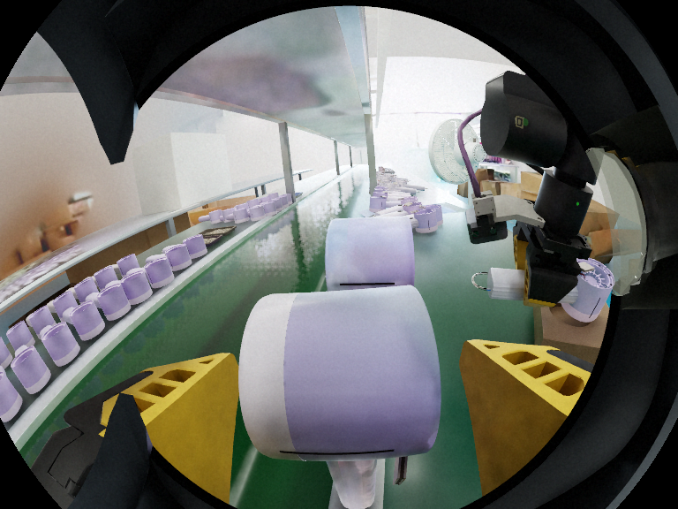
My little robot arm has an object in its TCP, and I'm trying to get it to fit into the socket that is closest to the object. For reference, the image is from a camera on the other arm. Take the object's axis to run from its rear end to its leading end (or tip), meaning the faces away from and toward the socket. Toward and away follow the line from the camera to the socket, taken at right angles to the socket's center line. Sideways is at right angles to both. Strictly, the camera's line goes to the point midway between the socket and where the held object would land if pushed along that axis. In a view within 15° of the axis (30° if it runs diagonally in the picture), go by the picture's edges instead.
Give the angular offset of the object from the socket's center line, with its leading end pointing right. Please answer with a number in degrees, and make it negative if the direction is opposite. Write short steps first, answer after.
Leading end at [579, 305]
50 mm back along its center line: [593, 274]
If it were straight, that would be at [589, 270]
The difference has a component of 4.5 px right
At about 0.71 px/mm, that's 4.5 / 0.71 = 6.3 mm
Its rear end leans asin(6.3 / 50) = 7° that way, so its leading end points left
Final answer: -7
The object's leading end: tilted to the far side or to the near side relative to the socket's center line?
Far side
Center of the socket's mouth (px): [570, 311]
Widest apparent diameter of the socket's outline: 45 px
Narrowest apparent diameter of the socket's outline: 24 px
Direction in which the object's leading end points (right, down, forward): [0.15, 0.84, 0.53]
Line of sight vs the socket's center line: 62°
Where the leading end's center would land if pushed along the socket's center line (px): [576, 312]
